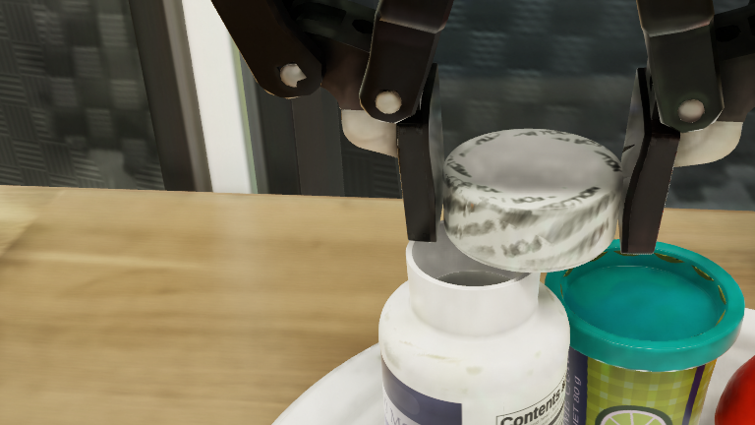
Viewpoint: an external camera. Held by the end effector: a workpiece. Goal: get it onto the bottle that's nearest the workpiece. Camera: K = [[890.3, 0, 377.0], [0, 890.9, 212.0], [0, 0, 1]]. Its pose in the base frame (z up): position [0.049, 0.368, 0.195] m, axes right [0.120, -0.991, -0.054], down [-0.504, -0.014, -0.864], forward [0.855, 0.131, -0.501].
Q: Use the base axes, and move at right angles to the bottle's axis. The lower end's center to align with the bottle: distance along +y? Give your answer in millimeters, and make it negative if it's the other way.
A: 12
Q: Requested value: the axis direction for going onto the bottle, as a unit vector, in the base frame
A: [0.00, 0.00, -1.00]
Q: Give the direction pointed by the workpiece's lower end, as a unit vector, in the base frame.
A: [0.00, 0.01, -1.00]
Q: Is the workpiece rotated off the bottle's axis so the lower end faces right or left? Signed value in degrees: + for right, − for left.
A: -1
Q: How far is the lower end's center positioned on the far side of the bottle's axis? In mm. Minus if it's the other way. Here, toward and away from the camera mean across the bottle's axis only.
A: 5
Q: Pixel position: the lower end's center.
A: (527, 229)
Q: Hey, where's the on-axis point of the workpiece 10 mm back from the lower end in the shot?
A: (529, 191)
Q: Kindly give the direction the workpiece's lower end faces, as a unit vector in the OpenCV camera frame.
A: [0.04, 0.86, 0.50]
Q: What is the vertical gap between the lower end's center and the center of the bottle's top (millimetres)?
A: 3
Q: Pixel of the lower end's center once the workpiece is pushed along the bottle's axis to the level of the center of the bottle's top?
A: (527, 238)
